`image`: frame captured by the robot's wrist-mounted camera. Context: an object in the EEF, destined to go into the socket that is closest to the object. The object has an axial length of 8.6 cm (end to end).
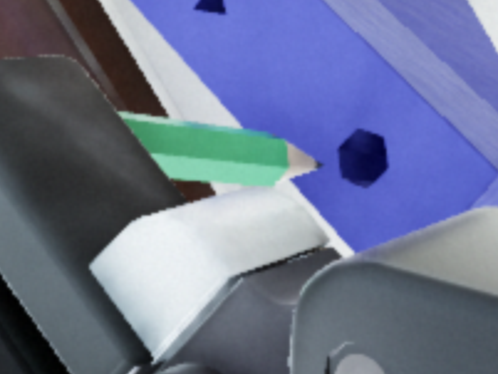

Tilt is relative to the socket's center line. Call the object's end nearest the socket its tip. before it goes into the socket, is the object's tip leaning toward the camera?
yes

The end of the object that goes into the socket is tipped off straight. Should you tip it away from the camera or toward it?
away

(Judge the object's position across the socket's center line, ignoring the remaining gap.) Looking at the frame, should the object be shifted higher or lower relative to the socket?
Higher

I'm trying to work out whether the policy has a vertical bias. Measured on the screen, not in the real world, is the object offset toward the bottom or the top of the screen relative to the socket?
Bottom

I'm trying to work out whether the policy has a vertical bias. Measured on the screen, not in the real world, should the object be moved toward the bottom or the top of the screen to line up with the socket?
Top

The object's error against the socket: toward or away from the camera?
Away

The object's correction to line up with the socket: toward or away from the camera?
Toward
